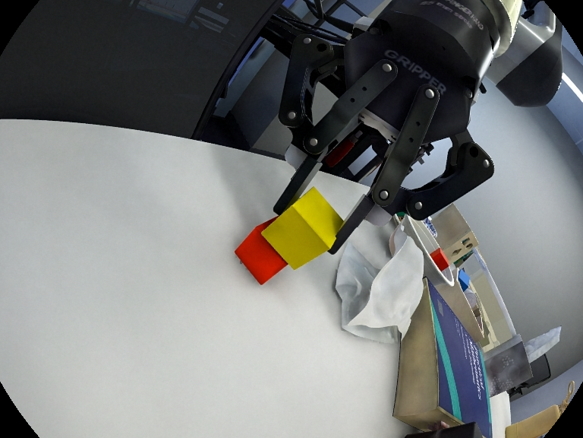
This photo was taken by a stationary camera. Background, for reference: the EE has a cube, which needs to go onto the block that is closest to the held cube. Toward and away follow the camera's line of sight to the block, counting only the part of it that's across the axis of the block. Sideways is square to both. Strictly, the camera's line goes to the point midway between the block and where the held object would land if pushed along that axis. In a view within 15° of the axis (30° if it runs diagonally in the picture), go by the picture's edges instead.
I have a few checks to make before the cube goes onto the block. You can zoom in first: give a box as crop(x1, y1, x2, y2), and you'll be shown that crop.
crop(240, 180, 350, 290)
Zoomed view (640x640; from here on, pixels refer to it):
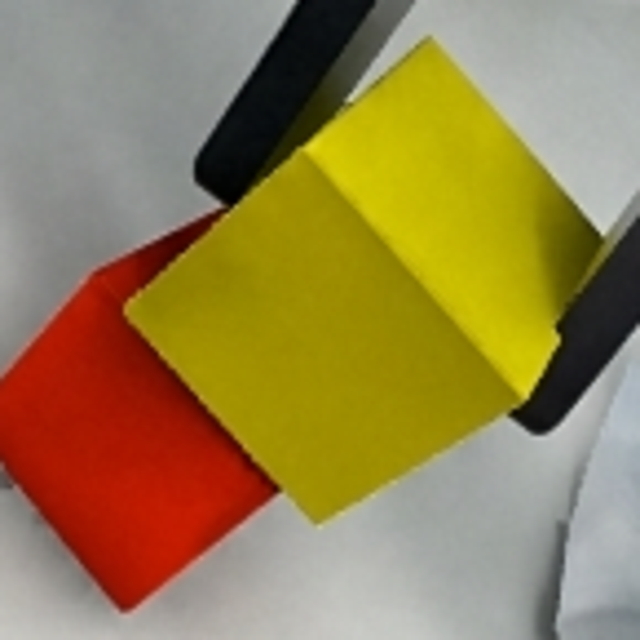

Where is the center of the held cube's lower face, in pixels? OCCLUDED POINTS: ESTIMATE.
[285, 346]

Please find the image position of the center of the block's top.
[256, 332]

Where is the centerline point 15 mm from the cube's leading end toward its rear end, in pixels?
[375, 278]

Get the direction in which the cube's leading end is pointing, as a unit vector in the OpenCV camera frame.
[-0.61, 0.51, 0.61]

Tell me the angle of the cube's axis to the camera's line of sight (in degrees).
49

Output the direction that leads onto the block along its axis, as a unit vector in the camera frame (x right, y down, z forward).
[-0.61, 0.58, 0.53]

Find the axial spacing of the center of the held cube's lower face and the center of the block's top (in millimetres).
3.0

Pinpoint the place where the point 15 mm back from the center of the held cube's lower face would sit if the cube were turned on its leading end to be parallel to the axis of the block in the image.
[374, 266]

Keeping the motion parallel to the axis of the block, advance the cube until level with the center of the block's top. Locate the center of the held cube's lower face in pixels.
[268, 361]

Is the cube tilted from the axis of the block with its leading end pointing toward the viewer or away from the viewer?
Away

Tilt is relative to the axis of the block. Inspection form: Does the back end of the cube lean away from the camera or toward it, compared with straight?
The back end leans 5° toward the camera.

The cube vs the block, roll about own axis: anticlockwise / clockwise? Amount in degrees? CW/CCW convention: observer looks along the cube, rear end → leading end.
8° anticlockwise

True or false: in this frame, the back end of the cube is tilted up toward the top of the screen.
False

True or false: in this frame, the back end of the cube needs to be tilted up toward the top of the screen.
True

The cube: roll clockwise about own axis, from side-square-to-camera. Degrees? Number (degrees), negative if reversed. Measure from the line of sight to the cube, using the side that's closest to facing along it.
-8

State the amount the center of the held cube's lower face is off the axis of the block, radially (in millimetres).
3.7
